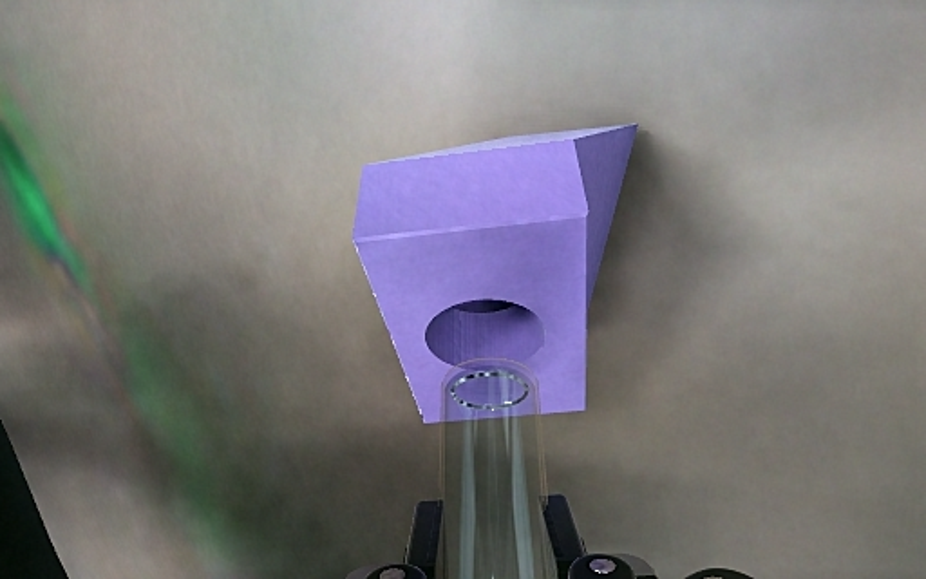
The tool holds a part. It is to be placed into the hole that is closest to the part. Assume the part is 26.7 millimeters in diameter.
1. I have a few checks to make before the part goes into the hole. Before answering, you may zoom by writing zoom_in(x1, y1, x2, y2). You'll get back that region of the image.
zoom_in(290, 139, 730, 579)
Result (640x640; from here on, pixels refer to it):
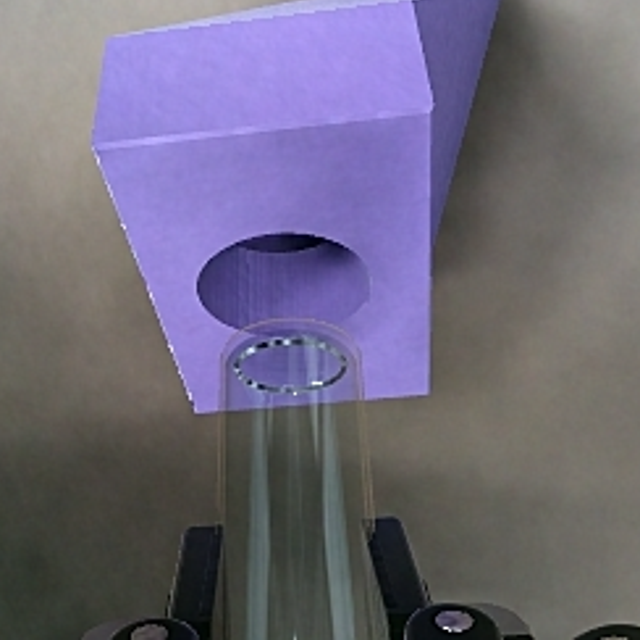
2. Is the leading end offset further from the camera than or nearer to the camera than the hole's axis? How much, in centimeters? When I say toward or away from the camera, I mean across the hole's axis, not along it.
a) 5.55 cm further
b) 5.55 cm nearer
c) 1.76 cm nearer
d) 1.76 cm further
d
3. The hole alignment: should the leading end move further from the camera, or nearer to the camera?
Nearer
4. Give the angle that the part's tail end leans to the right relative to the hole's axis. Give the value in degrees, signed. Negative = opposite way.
-0.9
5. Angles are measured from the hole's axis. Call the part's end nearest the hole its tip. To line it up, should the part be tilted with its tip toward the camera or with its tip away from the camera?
Tilt it 4.6° with its tip away from the camera.
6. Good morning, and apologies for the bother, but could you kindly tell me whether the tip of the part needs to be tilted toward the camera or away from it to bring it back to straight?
Away
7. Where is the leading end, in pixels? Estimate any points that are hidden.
[290, 348]
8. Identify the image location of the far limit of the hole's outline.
[286, 336]
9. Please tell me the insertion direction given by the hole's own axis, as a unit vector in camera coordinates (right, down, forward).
[-0.01, -0.76, 0.65]
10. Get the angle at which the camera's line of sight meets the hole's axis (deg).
54.1 degrees
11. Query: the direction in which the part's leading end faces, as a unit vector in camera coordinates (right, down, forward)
[0.00, -0.81, 0.58]
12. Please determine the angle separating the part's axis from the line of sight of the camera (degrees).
62.4 degrees
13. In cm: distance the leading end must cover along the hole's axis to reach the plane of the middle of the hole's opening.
0.12 cm
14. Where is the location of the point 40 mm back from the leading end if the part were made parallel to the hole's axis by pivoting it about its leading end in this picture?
[300, 559]
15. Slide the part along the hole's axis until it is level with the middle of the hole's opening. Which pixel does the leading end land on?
[289, 342]
